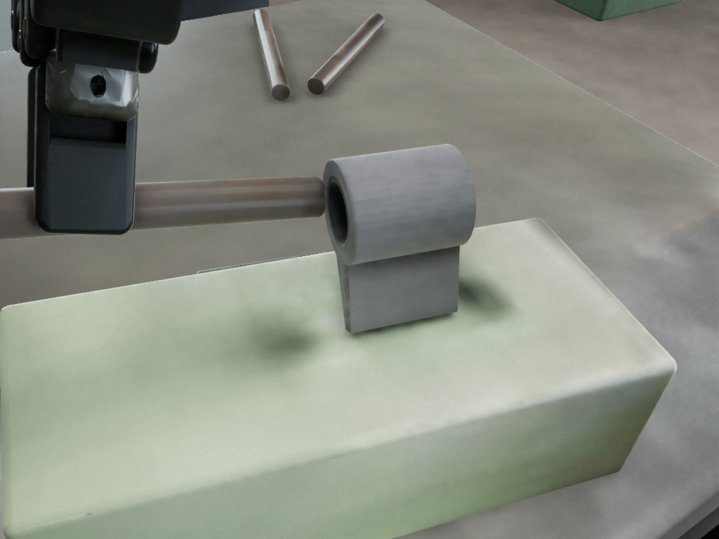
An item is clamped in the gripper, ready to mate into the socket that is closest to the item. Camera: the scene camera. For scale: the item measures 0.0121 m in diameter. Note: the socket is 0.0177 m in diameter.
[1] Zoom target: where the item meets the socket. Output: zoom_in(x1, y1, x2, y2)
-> zoom_in(180, 130, 380, 330)
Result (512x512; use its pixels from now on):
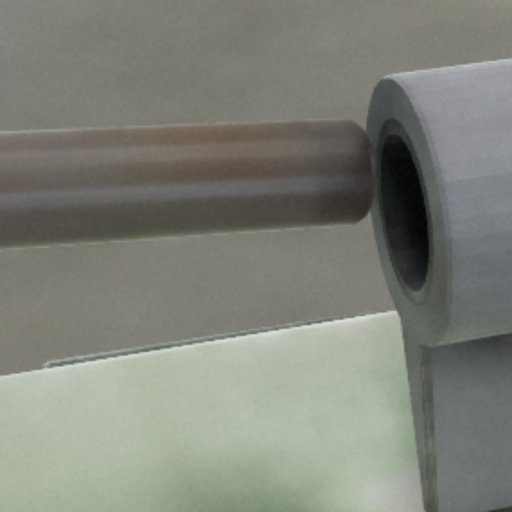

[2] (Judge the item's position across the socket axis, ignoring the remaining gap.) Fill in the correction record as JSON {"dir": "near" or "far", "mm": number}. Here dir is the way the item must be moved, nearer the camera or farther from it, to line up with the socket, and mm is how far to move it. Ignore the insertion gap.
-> {"dir": "near", "mm": 6}

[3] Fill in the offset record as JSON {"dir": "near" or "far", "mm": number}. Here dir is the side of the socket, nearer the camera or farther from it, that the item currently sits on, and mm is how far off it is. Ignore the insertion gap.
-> {"dir": "far", "mm": 6}

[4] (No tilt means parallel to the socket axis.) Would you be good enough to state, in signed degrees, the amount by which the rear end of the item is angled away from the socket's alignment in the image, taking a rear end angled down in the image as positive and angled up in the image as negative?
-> -4°

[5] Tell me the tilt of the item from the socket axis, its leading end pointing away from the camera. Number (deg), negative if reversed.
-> 11
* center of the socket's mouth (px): (403, 212)
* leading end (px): (356, 171)
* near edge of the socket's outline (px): (426, 210)
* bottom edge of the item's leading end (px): (360, 225)
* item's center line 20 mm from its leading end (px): (189, 180)
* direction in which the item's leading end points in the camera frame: [0.88, -0.10, 0.46]
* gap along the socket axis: 3 mm
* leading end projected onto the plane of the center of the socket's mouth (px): (383, 167)
